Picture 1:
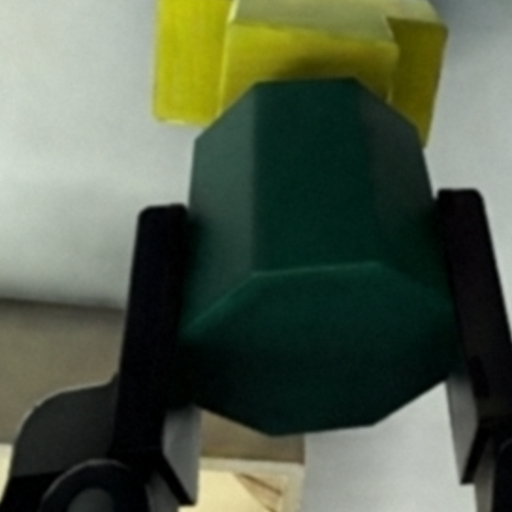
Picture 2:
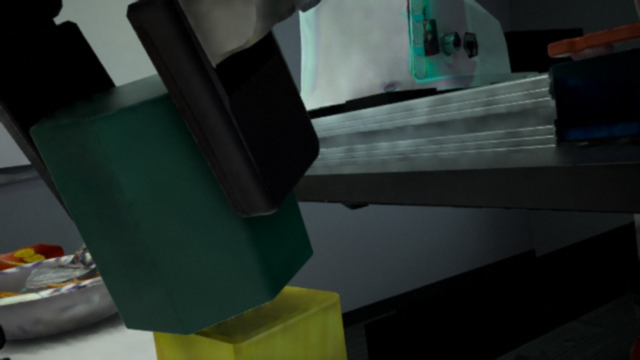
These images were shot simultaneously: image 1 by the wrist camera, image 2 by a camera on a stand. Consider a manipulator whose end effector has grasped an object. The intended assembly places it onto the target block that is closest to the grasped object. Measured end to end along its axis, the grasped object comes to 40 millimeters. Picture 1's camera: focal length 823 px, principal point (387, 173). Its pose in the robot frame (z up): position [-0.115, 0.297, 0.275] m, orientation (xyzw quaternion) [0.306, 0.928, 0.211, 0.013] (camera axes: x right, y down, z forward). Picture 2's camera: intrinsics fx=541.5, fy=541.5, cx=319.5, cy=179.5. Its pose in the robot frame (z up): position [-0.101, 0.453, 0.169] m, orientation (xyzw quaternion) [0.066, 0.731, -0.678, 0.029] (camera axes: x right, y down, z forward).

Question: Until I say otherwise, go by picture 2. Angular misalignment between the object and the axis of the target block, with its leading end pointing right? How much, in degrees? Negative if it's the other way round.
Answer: +11.5
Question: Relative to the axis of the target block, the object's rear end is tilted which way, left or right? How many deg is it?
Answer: Left, 11.5°
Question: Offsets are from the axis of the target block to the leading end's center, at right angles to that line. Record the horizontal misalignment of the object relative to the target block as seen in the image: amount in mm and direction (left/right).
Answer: 4.4 mm left
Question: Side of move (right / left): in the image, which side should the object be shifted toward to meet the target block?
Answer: Right
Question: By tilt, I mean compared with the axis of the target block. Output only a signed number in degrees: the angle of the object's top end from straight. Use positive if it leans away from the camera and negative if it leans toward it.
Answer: -13.4
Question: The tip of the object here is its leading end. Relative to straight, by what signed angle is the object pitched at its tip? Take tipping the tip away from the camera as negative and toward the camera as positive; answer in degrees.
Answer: -13.4°
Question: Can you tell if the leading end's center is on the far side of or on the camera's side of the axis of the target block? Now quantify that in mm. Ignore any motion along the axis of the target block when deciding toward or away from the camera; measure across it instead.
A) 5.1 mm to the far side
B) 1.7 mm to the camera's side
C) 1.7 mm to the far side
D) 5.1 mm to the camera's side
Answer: D
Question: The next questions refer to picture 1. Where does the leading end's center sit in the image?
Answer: (308, 167)
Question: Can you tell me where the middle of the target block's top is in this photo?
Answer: (303, 113)
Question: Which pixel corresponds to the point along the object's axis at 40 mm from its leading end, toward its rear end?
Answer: (319, 358)
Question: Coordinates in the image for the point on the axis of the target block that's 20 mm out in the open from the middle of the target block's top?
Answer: (305, 155)
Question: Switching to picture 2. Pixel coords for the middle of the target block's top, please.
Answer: (245, 305)
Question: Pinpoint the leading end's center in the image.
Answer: (219, 274)
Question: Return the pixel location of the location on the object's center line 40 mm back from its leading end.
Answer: (144, 87)
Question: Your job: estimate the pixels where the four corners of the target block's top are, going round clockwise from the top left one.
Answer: (146, 319), (252, 280), (343, 291), (235, 342)
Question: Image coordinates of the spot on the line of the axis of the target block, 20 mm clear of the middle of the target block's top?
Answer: (232, 214)
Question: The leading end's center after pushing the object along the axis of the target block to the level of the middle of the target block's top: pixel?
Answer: (225, 316)
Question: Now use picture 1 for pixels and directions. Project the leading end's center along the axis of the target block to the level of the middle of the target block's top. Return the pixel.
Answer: (307, 148)
